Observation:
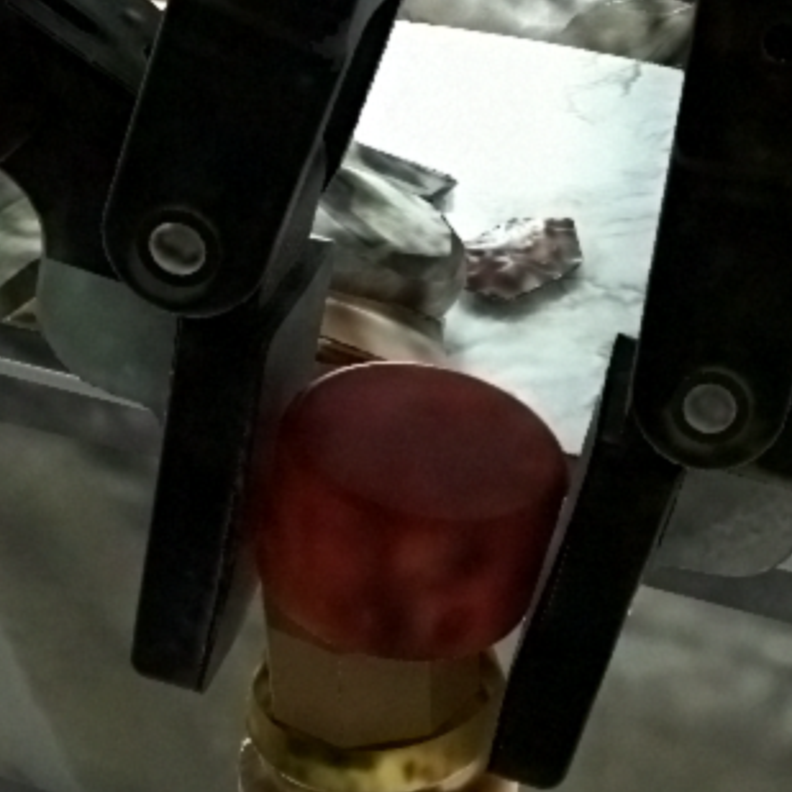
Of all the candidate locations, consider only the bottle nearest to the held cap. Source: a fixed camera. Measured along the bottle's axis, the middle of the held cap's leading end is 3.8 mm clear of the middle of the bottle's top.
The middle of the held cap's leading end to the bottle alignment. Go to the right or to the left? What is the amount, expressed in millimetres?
2.3 mm left

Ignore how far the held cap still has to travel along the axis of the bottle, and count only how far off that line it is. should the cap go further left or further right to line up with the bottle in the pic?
further left

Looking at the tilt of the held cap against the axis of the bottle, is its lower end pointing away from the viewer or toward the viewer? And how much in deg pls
5° away

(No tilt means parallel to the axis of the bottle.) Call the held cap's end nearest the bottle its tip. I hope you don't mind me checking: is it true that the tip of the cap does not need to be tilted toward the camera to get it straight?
No

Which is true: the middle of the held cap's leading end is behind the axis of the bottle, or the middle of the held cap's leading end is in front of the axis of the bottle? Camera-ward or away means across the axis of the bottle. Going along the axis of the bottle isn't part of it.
In front

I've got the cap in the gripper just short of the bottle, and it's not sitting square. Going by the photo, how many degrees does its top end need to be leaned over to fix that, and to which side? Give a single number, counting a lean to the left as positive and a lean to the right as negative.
12°

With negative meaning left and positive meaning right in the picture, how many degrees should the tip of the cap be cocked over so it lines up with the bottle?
12°

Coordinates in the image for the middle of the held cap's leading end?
(396, 565)

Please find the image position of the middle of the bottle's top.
(370, 588)

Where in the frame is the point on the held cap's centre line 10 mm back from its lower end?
(418, 474)

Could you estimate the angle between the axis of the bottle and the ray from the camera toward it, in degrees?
55

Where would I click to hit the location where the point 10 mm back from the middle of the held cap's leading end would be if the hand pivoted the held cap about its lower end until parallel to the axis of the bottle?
(393, 467)

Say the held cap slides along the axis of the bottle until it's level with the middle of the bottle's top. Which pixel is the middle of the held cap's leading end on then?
(398, 601)
